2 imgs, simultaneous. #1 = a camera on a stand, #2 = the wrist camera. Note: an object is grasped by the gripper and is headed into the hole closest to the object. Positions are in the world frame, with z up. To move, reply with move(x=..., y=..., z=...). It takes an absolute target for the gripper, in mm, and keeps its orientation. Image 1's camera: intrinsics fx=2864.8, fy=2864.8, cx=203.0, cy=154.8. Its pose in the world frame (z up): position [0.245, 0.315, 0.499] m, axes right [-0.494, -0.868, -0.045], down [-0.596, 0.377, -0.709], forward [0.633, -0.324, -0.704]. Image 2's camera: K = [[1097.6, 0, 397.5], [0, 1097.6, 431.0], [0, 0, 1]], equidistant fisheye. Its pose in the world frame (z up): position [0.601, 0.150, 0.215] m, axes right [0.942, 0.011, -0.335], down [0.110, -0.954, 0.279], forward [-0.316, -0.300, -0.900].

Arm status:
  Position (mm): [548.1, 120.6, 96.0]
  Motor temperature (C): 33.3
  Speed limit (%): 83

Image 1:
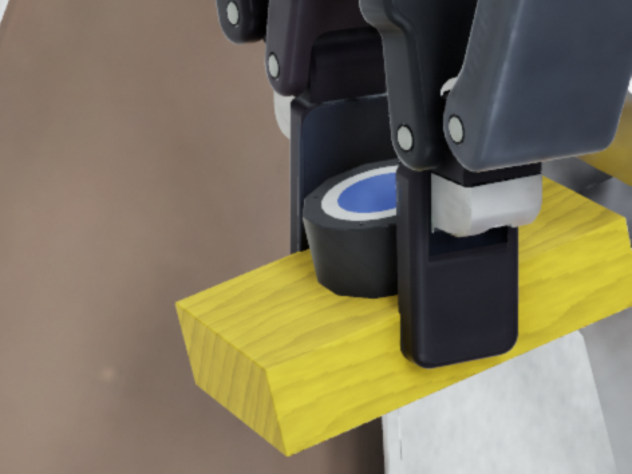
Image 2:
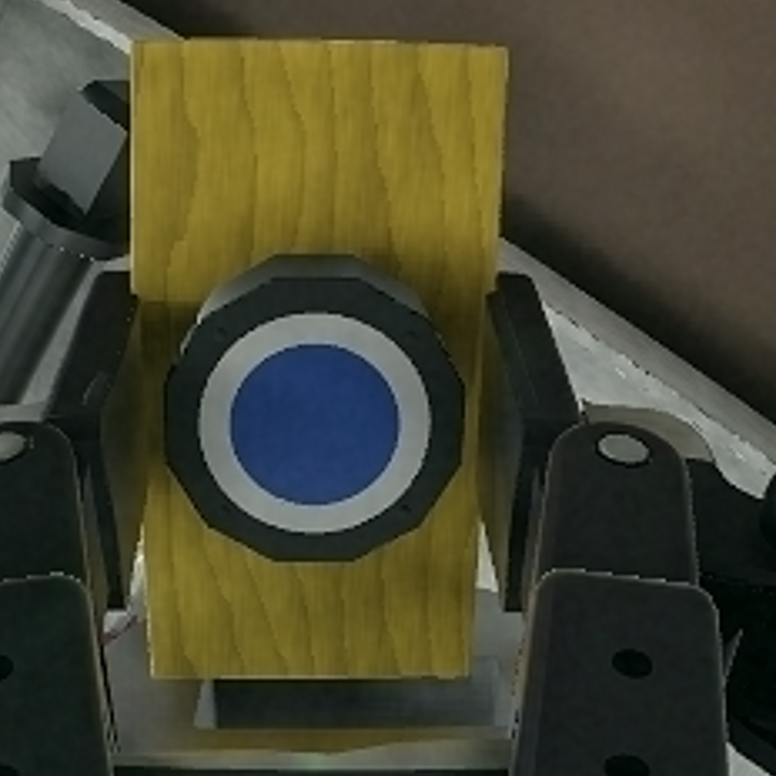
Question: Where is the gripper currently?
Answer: [548.1, 120.6, 96.0]
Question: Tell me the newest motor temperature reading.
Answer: 33.3 C
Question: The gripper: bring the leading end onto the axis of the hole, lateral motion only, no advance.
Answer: move(x=554.0, y=120.6, z=95.5)
